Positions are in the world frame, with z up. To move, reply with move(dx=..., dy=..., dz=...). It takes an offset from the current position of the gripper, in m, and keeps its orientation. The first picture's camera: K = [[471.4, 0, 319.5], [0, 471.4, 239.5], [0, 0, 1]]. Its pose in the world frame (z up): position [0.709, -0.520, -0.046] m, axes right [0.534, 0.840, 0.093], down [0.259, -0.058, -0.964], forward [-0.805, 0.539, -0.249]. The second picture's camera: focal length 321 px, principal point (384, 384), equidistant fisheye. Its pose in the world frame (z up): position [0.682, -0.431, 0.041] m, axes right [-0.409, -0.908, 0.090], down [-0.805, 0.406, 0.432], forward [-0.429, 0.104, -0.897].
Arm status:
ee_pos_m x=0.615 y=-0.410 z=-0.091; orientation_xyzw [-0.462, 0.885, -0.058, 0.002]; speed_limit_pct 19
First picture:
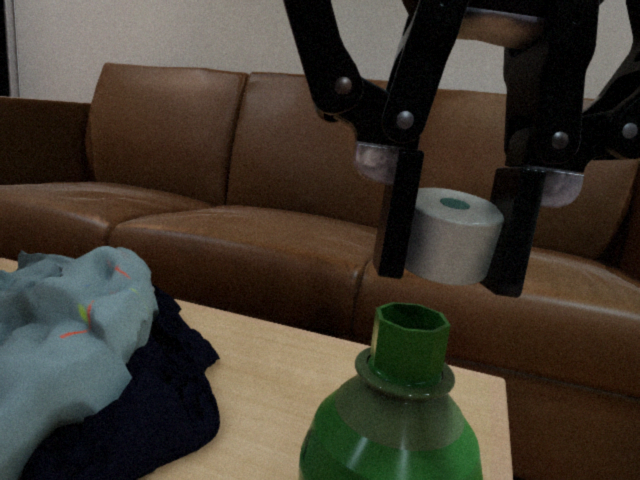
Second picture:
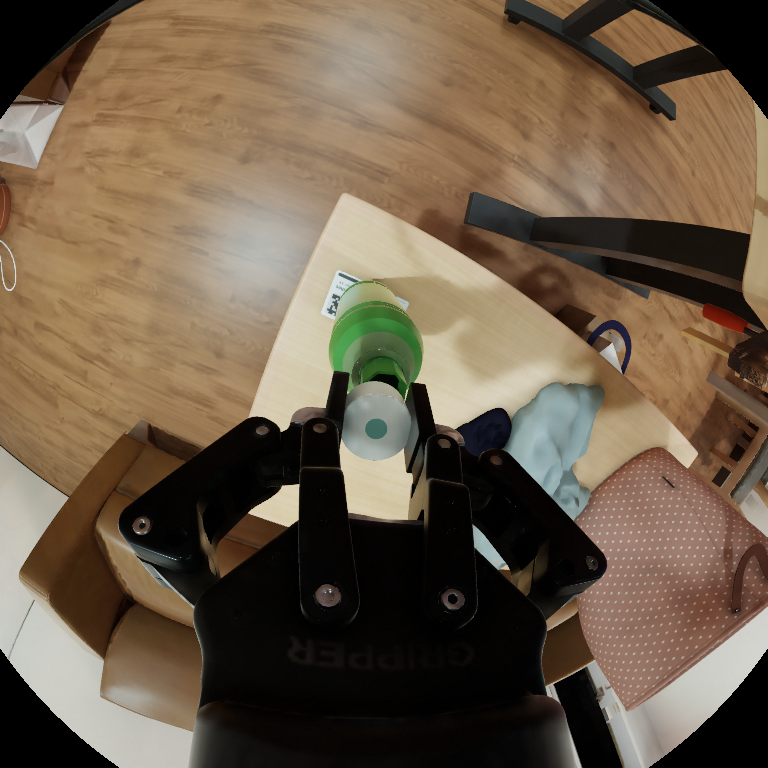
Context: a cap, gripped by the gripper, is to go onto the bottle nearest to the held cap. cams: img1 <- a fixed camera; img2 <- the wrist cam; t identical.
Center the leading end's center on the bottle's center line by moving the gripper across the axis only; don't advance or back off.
move(dx=-0.002, dy=-0.006, dz=0.000)
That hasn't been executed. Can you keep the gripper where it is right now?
move(dx=0.000, dy=0.000, dz=0.000)
